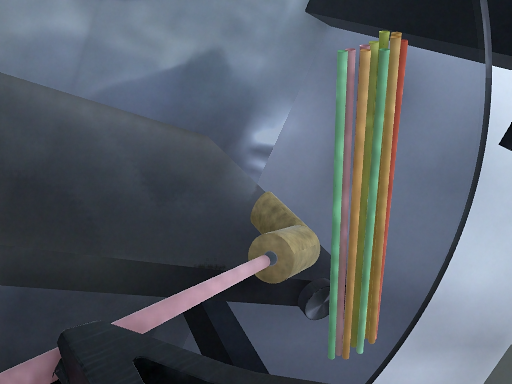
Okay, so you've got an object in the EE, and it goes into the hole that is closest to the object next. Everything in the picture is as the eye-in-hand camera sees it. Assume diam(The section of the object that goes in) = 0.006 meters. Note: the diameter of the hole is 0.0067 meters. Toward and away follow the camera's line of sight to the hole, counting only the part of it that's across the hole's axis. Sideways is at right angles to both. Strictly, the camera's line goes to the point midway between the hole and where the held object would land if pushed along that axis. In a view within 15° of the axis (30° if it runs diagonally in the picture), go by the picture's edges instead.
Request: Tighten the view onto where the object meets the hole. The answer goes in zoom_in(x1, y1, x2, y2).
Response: zoom_in(200, 210, 300, 310)
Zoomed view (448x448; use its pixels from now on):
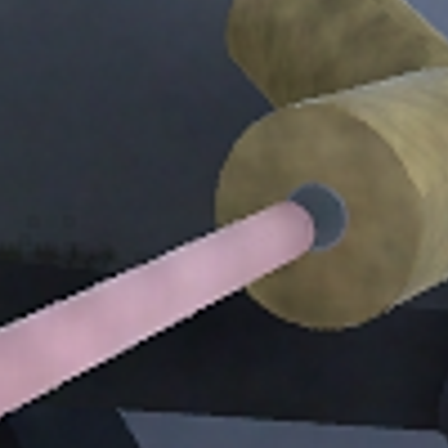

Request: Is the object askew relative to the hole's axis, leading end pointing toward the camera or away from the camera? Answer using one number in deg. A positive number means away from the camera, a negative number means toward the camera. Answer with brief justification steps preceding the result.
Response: Leading end at [288, 230]
50 mm back along its center line: [88, 328]
If it were straight, that would be at [37, 329]
The difference has a component of 46.2 px toward the camera
At about 10.05 px/mm, that's 46.2 / 10.05 = 4.6 mm
Its tail end leans asin(4.6 / 50) = 5° that way, so its leading end points away from the camera
Answer: +5

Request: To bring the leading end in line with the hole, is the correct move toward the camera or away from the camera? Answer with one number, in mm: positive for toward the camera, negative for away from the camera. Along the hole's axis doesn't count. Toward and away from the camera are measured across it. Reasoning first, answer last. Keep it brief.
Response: Leading end at [288, 230], hole at [315, 216]
Gap along the axis ≈ 0.6 mm
Pushed straight in, it lands at [290, 229]
Its miss has a component of 27.1 px away from the camera
Scale that way ≈ 8.4 px/mm
Offset = 27.1 / 8.4 = 3.2 mm
Answer: +3.2
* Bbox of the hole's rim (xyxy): [287, 185, 343, 248]
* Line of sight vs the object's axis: 22°
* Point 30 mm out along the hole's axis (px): [182, 268]
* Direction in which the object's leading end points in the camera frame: [0.35, -0.02, 0.94]
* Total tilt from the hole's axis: 6°
